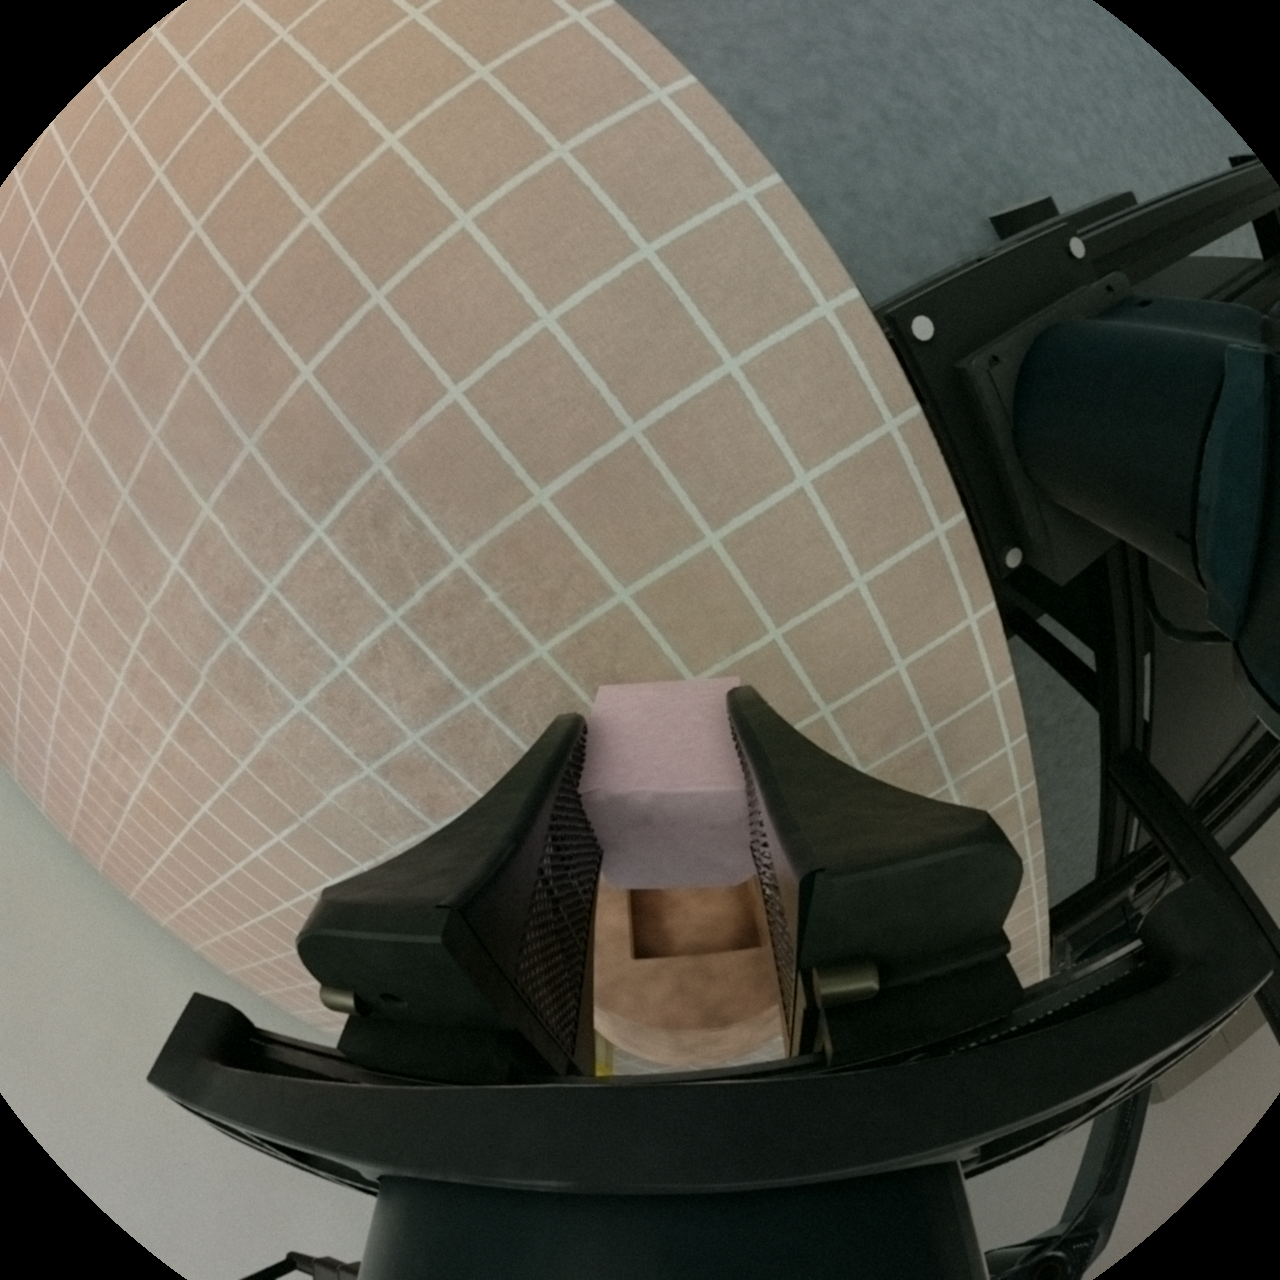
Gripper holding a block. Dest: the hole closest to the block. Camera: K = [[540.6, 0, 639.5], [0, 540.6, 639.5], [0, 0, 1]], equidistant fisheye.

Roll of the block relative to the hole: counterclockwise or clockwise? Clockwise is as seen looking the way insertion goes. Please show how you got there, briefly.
Across its leading end, its midline runs from (615,832) to (759,826)
Matched to the hole, that would run from (614,841) to (758,817)
So it's rolled about 9° clockwise
Answer: Clockwise
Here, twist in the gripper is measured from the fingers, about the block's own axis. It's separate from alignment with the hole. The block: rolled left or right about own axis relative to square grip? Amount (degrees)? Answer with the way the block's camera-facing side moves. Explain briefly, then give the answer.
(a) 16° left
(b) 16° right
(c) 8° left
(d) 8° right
Across its leading end, its midline runs from (615,832) to (759,826)
Square in the fingers, that would run from (614,840) to (758,818)
So it's rolled about 8° left
Answer: c
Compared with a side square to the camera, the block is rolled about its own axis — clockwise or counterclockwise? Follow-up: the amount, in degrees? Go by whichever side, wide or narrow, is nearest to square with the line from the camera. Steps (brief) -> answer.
Across its leading end, its midline runs from (615,832) to (759,826)
Square to the camera, that would run from (614,845) to (756,813)
So it's rolled about 14° clockwise
Answer: Clockwise, 14°
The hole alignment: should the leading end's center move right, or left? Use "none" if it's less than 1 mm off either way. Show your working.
Leading end at (686,830), hole at (691,897)
Gap along the axis ≈ 29.4 mm
Pushed straight in, it lands at (690,897)
Its miss has a component of 0.8 px left
Scale that way ≈ 3.59 px/mm
Offset = 0.8 / 3.59 = 0.2 mm
Answer: none
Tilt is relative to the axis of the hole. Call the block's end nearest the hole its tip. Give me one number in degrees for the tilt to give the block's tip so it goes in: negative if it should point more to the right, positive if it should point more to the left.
+6°
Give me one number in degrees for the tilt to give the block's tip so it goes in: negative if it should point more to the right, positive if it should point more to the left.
+6°
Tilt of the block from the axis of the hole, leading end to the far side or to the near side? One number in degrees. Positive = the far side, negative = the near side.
-1
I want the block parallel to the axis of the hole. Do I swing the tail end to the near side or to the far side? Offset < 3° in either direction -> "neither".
neither
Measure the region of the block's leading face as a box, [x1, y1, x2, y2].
[601, 776, 759, 890]
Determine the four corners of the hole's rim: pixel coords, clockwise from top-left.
(625,851), (746,839), (769,945), (625,960)
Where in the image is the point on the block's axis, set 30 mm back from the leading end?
(664,735)
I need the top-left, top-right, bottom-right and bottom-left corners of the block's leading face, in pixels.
(626,784), (757,776), (759,886), (601,890)
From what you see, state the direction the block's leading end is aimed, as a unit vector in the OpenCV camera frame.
[0.20, 0.87, 0.45]
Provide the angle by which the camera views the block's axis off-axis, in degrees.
42°
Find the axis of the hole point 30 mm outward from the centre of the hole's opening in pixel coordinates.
(686,829)
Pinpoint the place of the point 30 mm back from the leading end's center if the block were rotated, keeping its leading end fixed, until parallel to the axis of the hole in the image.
(679,735)
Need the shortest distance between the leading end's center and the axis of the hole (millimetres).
0.2 mm
